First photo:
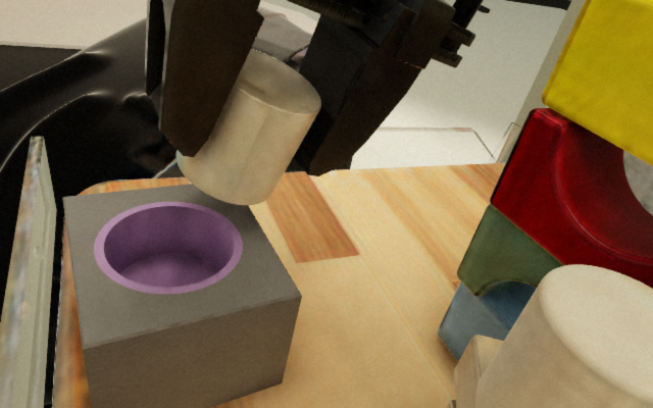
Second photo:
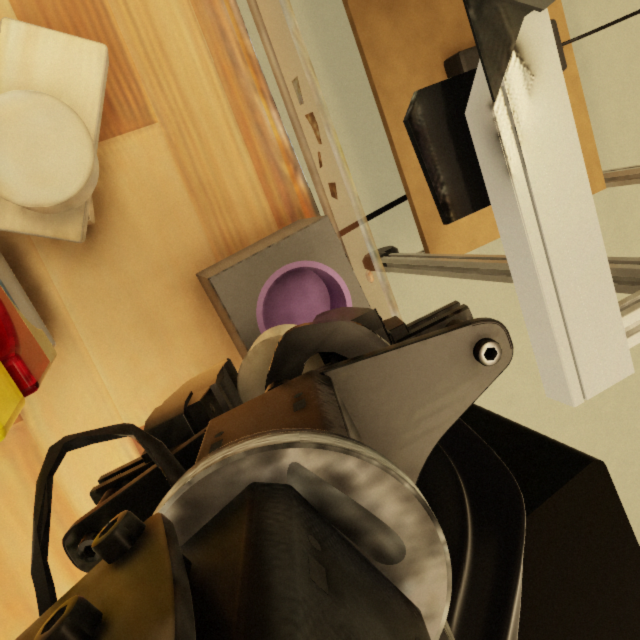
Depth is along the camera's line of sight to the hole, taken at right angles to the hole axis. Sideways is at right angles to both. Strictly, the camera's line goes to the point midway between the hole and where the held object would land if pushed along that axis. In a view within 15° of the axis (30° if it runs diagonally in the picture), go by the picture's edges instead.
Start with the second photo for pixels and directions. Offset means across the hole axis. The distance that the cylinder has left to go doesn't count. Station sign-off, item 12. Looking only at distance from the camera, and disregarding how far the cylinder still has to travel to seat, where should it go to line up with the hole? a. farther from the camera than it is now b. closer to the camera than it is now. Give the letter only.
a

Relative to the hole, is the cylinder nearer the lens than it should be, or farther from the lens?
Nearer

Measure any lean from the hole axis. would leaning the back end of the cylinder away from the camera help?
yes

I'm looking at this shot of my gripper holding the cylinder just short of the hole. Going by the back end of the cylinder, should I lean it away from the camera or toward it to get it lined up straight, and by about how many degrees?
Away from the camera, 16°

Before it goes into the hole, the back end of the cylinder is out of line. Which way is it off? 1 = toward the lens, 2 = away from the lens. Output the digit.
1

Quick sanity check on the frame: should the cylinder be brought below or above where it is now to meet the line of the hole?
Above

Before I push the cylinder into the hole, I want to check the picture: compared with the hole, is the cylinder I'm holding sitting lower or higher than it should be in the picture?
lower

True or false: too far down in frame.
True
